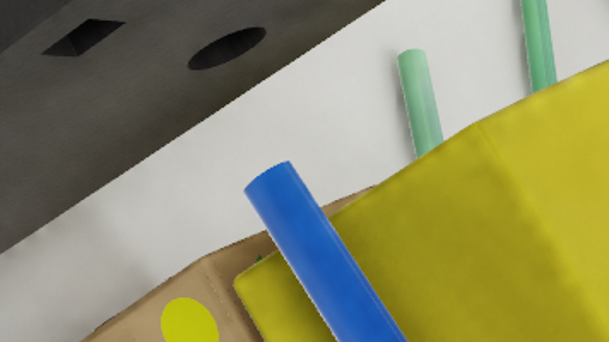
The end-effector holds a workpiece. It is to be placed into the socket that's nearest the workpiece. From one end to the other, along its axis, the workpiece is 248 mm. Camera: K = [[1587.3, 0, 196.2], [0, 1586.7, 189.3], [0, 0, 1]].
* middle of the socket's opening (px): (227, 48)
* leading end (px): (266, 176)
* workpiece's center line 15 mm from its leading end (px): (326, 267)
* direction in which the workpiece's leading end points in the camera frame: [-0.51, -0.81, 0.29]
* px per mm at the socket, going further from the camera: 2.0

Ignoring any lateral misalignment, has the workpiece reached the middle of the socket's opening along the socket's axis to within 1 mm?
no
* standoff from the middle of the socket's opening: 18.5 mm
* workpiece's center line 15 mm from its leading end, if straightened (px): (315, 275)
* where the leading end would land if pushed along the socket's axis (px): (206, 58)

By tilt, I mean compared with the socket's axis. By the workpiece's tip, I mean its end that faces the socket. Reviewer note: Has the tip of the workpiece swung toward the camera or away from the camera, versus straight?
The tip has swung 5° away from the camera.

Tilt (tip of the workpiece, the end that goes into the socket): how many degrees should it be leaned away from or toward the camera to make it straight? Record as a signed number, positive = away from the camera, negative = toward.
-5°
